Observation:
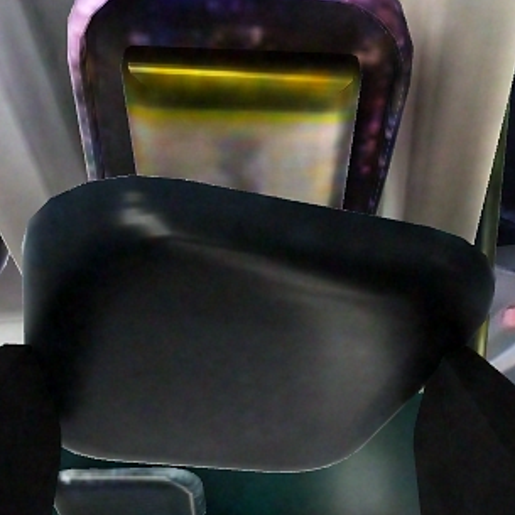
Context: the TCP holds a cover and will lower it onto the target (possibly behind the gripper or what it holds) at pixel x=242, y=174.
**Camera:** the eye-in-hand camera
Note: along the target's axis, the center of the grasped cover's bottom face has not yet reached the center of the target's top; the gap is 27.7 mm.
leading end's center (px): (236, 357)
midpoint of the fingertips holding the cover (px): (241, 389)
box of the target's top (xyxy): [116, 63, 365, 258]
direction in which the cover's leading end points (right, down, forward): [-0.04, -0.81, 0.58]
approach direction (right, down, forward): [-0.04, -0.75, 0.66]
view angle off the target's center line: 39°
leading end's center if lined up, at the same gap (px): (236, 357)
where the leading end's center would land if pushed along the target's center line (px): (242, 175)

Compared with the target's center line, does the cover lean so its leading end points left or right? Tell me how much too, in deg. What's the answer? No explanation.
0°

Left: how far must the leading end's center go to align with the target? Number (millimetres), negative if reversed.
0

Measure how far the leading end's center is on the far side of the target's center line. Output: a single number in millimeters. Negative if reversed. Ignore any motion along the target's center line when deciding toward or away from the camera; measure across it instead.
0

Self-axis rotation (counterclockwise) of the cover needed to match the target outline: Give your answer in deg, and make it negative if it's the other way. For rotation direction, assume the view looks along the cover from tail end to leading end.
+14

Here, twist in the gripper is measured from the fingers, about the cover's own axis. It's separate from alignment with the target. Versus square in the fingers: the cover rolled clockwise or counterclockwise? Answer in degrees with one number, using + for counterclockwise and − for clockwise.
-14

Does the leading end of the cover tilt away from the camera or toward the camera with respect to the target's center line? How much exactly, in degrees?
6° toward

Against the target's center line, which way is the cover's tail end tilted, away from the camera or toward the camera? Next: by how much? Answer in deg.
6° away
